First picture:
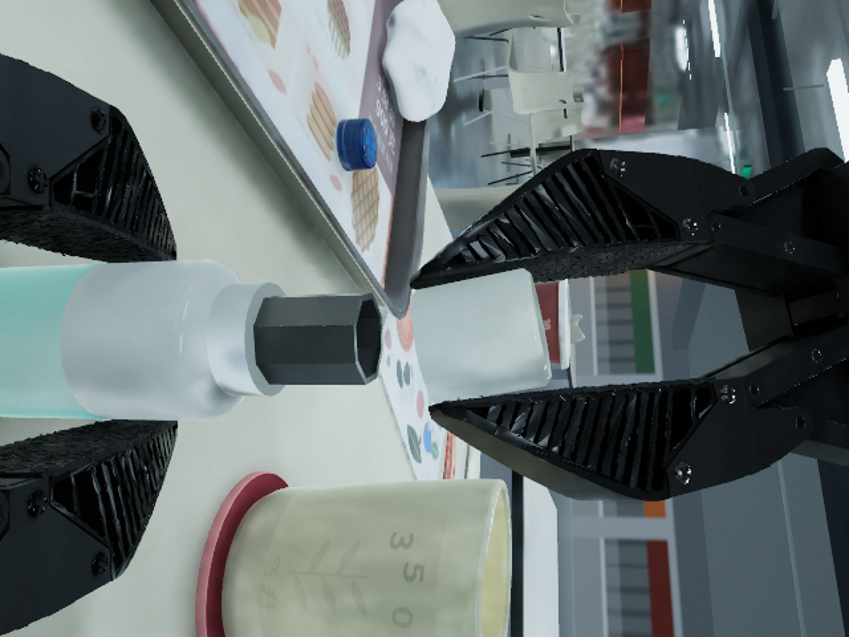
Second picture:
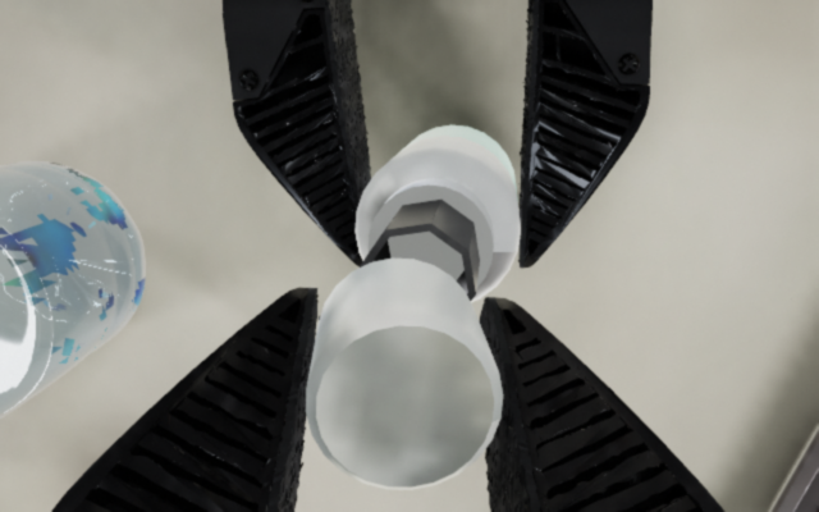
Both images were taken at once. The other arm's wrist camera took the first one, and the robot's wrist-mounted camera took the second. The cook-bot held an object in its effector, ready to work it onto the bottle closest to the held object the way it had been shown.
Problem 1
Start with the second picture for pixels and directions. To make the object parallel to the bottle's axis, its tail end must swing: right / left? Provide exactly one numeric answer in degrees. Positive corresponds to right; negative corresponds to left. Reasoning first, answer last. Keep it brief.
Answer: Leading end at (398, 334)
20 mm back along its center line: (403, 387)
If it were straight, that would be at (379, 384)
The difference has a component of 23.7 px right
At about 7.0 px/mm, that's 23.7 / 7.0 = 3.4 mm
Its tail end leans asin(3.4 / 20) = 10° that way, so its leading end points left
=> -10
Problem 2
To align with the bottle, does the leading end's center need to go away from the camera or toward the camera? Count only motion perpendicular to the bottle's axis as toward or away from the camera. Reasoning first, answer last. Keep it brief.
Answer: The second picture: leading end at (398, 334), bottle at (417, 279)
The first picture: leading end at (428, 346), bottle at (369, 338)
Let g be the gap along the axis, d the offset away from the second picture's camera, and s the offset to the right in the second picture
s ≈ 0.3 mm
In the second picture it looks 9.8 mm out along the axis: 0.3 g + 0.95 d = 9.8
In the first picture it looks 13.7 mm out along the axis: 0.95 g + 0.29 d + 0.12 s = 13.7
Solving: g = 12.4 mm, d = 6.4 mm
=> Toward
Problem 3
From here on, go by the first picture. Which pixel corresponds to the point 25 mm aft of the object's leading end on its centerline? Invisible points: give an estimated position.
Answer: (534, 326)
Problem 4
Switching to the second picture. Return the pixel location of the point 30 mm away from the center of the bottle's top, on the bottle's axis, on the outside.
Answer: (394, 339)
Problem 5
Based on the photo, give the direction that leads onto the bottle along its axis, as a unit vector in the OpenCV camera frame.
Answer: [0.12, -0.25, 0.96]
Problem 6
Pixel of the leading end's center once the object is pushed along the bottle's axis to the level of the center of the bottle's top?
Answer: (407, 310)
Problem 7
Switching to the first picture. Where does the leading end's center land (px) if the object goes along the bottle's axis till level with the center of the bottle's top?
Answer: (377, 347)
